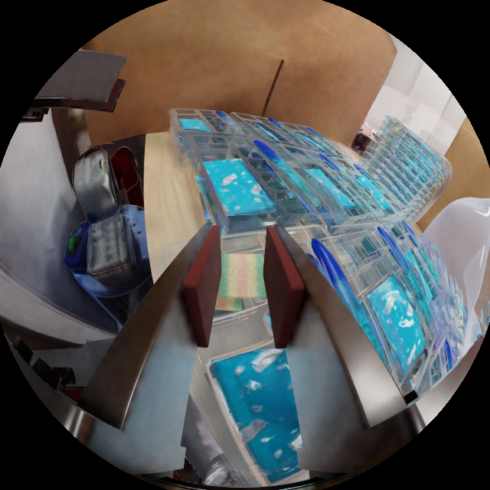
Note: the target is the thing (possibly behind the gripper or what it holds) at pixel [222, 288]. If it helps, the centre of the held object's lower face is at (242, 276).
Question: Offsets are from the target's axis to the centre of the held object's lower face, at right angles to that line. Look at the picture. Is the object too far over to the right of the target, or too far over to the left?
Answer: right
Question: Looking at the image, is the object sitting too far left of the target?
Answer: No
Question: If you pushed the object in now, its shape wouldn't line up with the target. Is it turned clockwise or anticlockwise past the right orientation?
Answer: It's turned anticlockwise past it.
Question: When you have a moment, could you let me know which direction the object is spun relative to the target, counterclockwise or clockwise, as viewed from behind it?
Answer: Counterclockwise
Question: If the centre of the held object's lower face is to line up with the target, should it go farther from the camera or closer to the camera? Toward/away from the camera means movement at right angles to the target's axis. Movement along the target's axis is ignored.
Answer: closer
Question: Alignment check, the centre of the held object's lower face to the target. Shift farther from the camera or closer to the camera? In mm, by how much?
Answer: closer, 5.2 mm
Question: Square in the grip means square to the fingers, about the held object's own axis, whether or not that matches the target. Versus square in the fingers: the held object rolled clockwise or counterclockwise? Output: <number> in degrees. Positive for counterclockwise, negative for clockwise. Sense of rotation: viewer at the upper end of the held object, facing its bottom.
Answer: 1.4
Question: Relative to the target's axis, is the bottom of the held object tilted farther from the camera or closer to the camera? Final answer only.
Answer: farther
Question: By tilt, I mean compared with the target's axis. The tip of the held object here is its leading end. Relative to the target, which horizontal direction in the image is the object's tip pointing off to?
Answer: Right
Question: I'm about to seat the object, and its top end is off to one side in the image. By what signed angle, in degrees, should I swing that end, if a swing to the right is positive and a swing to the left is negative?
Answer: 9.5°
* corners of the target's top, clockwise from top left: (204, 267), (243, 272), (242, 311), (199, 306)
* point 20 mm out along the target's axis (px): (228, 270)
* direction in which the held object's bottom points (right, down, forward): [-0.04, 0.54, 0.84]
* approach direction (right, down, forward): [-0.24, 0.58, 0.78]
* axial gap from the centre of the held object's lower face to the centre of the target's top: 10.6 mm
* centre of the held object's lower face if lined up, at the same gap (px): (225, 279)
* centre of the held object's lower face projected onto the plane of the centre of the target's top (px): (237, 285)
